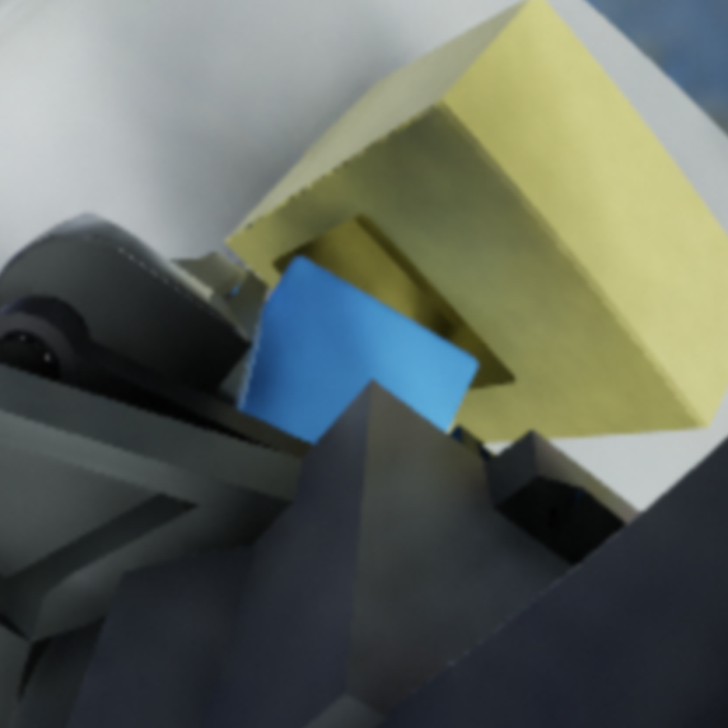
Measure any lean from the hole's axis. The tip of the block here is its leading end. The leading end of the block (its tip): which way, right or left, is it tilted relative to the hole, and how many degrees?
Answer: Left, 8°
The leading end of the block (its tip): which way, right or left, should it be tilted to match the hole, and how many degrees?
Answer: Right, 8°
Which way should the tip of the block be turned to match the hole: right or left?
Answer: Right
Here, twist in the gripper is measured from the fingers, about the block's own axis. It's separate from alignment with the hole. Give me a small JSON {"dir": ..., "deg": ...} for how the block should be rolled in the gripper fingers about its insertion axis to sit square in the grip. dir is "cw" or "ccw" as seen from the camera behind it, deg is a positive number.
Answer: {"dir": "cw", "deg": 13}
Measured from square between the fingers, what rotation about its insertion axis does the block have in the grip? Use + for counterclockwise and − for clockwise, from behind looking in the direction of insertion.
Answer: 13°
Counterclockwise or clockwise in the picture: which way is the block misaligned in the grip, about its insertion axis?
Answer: counterclockwise
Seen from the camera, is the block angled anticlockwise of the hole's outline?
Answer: Yes
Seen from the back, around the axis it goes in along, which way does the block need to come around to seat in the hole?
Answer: Clockwise
